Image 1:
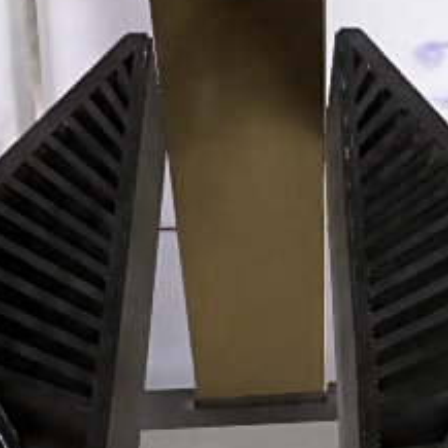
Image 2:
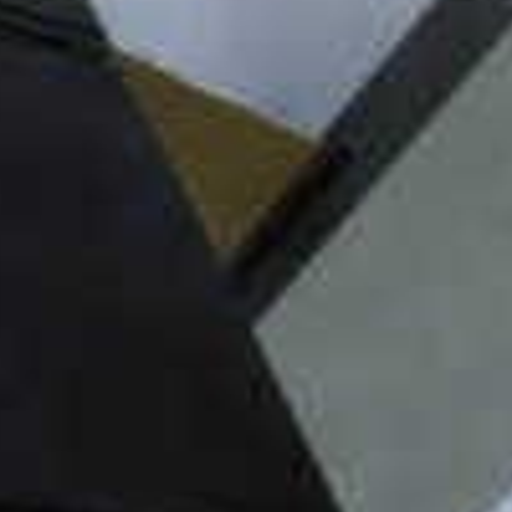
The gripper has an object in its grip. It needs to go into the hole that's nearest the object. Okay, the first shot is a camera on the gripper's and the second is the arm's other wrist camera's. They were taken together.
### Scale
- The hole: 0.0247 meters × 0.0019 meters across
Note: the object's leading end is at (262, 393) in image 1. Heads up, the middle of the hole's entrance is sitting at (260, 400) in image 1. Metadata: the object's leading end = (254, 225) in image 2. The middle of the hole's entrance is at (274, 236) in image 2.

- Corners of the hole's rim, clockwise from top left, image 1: (193, 399), (326, 393), (327, 402), (193, 409)
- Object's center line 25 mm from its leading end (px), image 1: (256, 297)
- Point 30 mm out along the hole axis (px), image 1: (264, 320)
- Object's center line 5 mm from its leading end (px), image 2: (209, 203)
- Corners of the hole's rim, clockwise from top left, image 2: (344, 139), (354, 154), (206, 330), (198, 313)
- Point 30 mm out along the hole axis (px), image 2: (27, 152)
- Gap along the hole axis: 3 mm
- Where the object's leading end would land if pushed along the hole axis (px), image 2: (274, 232)
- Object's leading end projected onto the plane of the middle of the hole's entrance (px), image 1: (261, 399)

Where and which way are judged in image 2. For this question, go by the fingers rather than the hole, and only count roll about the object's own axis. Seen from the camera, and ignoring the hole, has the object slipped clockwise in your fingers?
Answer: No

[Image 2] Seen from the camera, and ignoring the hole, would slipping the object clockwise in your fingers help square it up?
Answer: Yes

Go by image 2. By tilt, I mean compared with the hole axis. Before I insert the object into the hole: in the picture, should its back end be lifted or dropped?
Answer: Dropped

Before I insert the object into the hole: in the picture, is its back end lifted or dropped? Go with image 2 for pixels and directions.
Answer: Lifted

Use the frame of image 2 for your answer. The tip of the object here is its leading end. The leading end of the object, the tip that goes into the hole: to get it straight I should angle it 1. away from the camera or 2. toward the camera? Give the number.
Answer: 1

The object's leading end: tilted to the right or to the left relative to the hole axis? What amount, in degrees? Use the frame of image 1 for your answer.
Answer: 4° right
